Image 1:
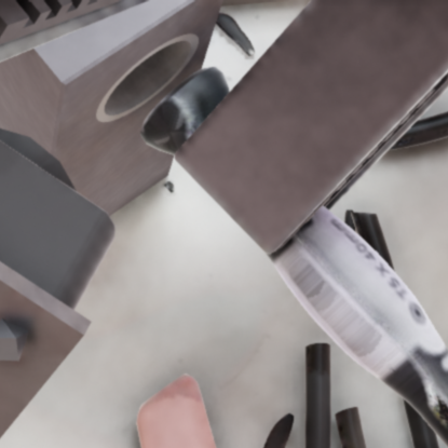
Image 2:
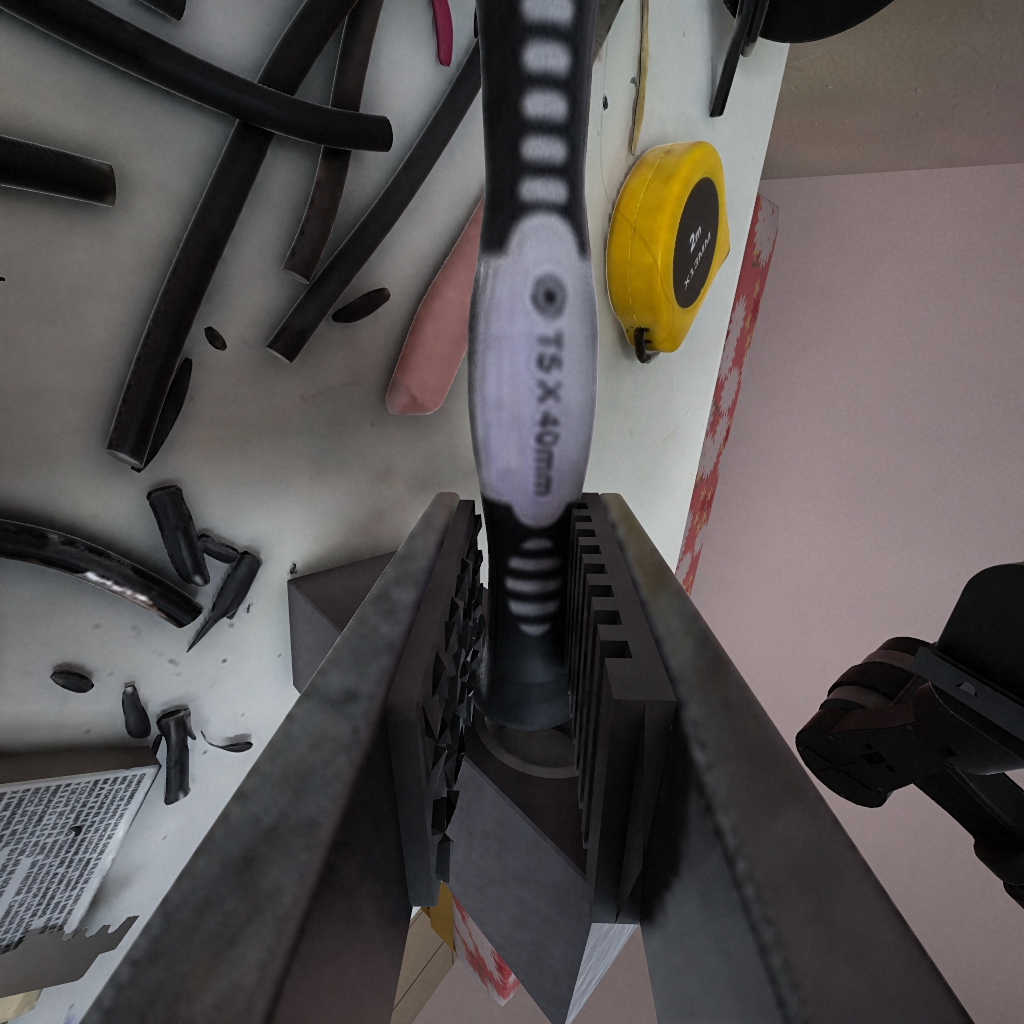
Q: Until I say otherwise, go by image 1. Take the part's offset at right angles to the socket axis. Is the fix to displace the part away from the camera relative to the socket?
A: No
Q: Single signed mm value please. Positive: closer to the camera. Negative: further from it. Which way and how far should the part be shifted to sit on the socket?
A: 2.8
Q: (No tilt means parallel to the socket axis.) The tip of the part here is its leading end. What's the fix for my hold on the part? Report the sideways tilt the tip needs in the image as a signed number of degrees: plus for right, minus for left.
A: 3°
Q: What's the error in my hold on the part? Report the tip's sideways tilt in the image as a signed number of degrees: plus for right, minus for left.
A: -3°
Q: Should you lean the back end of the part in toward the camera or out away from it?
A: toward
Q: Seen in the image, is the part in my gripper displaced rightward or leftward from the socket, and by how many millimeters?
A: Rightward, 1.4 mm
